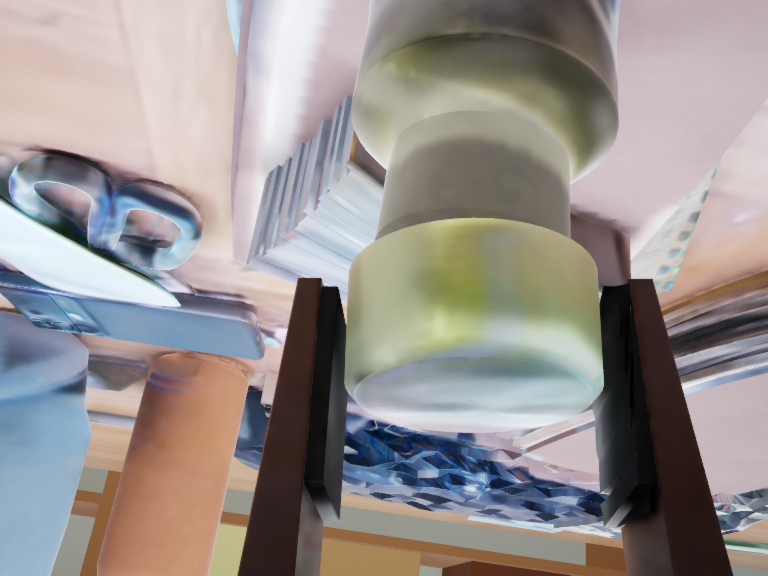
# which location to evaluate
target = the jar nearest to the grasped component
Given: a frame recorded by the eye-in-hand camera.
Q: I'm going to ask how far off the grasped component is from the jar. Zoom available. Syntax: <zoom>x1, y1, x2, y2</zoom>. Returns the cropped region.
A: <zoom>230, 60, 670, 500</zoom>
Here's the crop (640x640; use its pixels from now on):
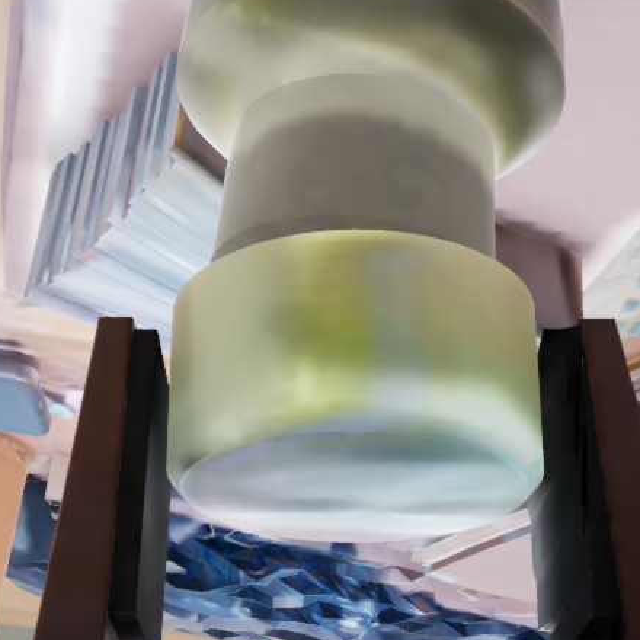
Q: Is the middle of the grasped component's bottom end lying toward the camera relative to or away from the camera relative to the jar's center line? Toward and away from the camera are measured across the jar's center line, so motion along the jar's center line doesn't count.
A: Toward
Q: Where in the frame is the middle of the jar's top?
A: (349, 289)
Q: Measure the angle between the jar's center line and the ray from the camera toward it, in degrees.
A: 62
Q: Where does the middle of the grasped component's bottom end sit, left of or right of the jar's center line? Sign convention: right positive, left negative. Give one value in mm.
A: 0.6
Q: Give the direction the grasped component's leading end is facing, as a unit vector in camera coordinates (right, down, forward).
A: [0.03, -0.90, 0.44]
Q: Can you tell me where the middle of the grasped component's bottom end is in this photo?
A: (350, 326)
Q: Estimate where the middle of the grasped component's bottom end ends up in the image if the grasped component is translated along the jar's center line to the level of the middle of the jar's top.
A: (354, 280)
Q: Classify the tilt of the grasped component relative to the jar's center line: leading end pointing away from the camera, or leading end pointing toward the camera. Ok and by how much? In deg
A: 1° away
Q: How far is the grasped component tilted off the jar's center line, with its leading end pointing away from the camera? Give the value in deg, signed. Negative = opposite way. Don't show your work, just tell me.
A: 1
